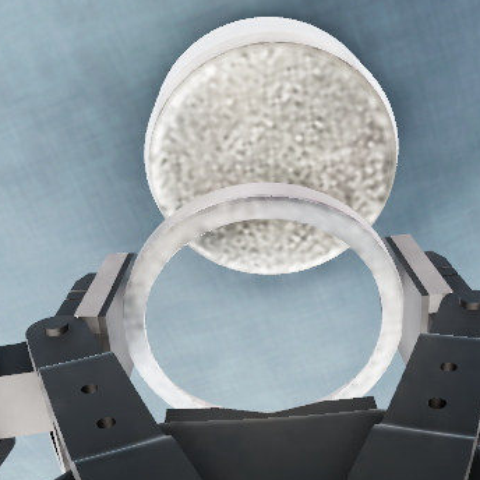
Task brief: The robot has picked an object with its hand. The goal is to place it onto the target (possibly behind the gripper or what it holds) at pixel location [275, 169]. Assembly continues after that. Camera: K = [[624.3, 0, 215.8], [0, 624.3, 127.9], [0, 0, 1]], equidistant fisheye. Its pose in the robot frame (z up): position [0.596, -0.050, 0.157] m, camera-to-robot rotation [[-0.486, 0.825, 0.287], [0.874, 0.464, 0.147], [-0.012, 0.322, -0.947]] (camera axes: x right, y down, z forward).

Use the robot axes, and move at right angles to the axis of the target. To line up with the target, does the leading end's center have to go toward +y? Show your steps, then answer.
Move to the right ≈ 6.8 mm, along [-0.61, 0.79, 0.00]
Move further from the camera ≈ -30.5 mm, along [0.79, 0.61, 0.00]
y: 6.8 × 0.79 + -30.5 × 0.61 = -13.2 mm
=> No
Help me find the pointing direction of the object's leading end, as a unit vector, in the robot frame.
[0.06, 0.06, -1.00]
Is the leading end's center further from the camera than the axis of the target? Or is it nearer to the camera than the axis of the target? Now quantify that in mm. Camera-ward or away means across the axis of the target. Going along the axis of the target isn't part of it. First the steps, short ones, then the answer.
Leading end at [263, 310], target at [275, 169]
Gap along the axis ≈ 9.5 mm
Pushed straight on, it lands at [261, 288]
Its miss has a component of 116.1 px further from the camera
Scale that way ≈ 3.81 px/mm
Offset = 116.1 / 3.81 = 30.5 mm
=> Further, 30.5 mm
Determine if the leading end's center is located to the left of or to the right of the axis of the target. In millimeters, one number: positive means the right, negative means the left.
-6.8
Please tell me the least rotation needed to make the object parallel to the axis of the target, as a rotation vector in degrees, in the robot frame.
[-4, 4, 0]
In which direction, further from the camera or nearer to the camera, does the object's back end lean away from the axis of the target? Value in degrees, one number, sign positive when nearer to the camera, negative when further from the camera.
5
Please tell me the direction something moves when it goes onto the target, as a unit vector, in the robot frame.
[0.00, 0.00, -1.00]
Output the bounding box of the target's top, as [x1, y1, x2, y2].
[148, 44, 398, 276]
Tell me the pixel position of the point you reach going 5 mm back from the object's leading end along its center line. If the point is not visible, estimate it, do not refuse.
[264, 322]
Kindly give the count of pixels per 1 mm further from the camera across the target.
4.2
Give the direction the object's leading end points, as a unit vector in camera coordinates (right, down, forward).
[0.03, -0.24, 0.97]
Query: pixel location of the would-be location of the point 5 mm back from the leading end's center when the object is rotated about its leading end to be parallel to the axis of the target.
[264, 323]
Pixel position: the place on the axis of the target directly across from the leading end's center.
[278, 186]
